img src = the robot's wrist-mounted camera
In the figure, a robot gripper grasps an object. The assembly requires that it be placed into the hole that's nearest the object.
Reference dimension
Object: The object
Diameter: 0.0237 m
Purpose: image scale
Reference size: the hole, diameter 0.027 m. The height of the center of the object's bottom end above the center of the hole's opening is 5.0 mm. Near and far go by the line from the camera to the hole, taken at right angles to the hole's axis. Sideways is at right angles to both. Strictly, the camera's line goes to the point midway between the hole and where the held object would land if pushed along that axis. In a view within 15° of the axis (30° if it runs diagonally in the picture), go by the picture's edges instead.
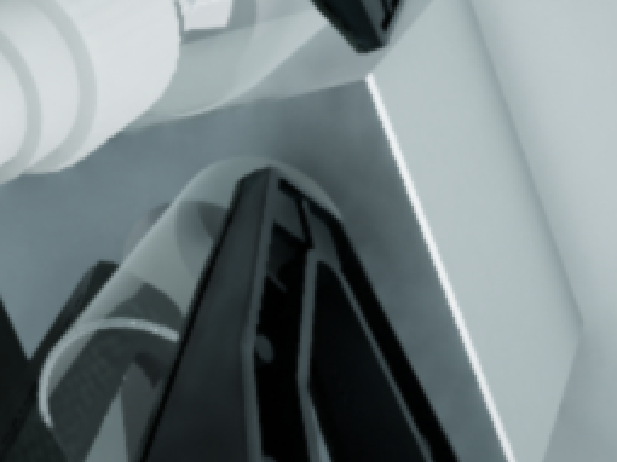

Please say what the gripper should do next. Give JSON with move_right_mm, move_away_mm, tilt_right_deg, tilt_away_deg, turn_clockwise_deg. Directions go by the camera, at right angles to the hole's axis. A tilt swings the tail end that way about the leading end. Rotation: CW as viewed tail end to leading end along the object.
{"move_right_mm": -1.5, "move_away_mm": 16.0, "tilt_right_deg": -3, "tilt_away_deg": 5, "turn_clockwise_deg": 0}
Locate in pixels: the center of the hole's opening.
[207, 287]
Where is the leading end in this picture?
[260, 240]
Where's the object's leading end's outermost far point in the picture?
[212, 298]
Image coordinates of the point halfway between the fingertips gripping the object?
[199, 256]
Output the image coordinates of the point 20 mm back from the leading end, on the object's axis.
[208, 318]
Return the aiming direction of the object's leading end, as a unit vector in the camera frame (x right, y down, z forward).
[0.30, -0.29, 0.91]
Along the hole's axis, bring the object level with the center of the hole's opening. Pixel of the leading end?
[274, 222]
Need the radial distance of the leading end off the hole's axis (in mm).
16.1
